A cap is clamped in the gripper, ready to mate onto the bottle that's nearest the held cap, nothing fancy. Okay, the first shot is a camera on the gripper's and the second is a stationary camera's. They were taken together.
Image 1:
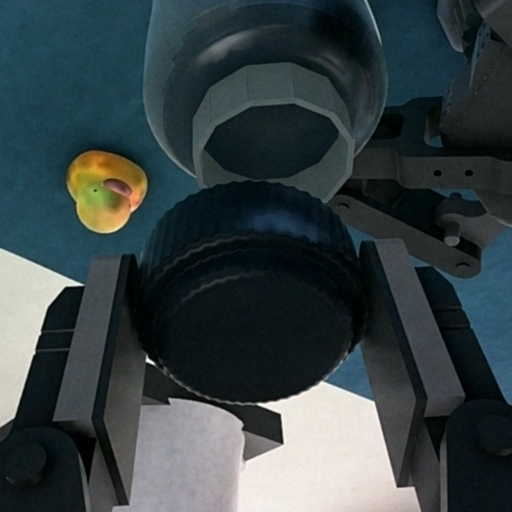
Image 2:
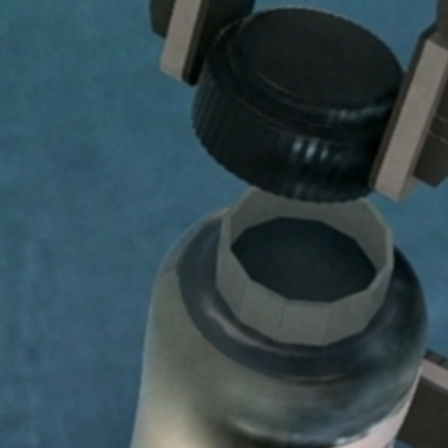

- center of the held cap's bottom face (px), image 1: (248, 269)
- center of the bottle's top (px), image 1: (273, 164)
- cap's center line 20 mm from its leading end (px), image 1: (253, 345)
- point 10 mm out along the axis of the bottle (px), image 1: (277, 197)
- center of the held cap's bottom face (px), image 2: (294, 136)
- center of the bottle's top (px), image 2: (308, 239)
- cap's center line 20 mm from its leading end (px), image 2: (319, 54)
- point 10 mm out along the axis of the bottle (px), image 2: (315, 207)
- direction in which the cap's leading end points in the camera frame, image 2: [-0.27, 0.79, 0.55]
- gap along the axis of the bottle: 27.4 mm
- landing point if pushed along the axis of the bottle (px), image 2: (274, 227)
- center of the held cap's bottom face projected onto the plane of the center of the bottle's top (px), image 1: (241, 171)
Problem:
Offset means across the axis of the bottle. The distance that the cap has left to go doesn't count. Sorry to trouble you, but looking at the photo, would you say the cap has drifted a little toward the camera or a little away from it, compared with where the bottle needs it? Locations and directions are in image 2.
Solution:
away
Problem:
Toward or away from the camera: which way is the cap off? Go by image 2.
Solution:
Away from the camera
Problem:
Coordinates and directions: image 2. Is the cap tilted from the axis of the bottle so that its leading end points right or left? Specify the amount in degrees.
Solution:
left, 4°
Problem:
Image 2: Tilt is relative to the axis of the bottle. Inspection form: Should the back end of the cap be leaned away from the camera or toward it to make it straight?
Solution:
The back end should be leaned 11° toward the camera.
